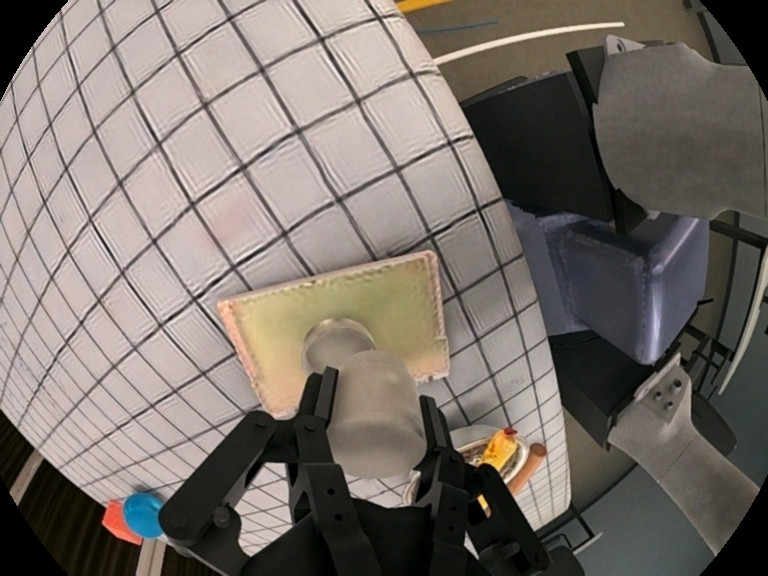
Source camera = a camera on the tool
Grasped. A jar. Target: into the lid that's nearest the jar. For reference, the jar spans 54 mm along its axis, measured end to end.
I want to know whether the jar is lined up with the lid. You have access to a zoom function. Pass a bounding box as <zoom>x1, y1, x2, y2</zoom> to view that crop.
<zoom>290, 290, 480, 480</zoom>
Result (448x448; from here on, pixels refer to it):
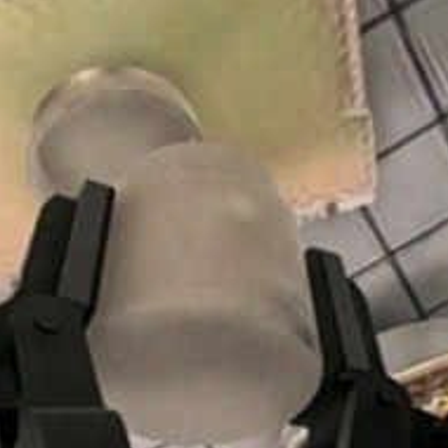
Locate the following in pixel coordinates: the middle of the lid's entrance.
(116,167)
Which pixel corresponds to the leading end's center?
(196,210)
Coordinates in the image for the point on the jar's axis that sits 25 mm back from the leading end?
(197,283)
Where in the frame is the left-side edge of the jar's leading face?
(113,217)
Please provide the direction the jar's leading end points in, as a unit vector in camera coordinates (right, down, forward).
[-0.03, -0.38, 0.93]
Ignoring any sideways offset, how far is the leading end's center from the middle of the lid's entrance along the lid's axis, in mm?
14.8 mm
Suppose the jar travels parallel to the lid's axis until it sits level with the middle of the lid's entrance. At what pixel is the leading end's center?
(187,176)
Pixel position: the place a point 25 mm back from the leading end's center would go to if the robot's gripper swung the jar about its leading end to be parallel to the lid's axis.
(216,280)
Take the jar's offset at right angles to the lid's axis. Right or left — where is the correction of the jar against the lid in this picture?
Left
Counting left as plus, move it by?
17.5 mm
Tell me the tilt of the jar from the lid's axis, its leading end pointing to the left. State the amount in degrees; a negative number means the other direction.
-10
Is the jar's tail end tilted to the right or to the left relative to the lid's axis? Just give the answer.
left
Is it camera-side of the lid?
No.
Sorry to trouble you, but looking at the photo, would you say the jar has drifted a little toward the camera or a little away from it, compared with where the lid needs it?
away
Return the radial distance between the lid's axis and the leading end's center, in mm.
18.9
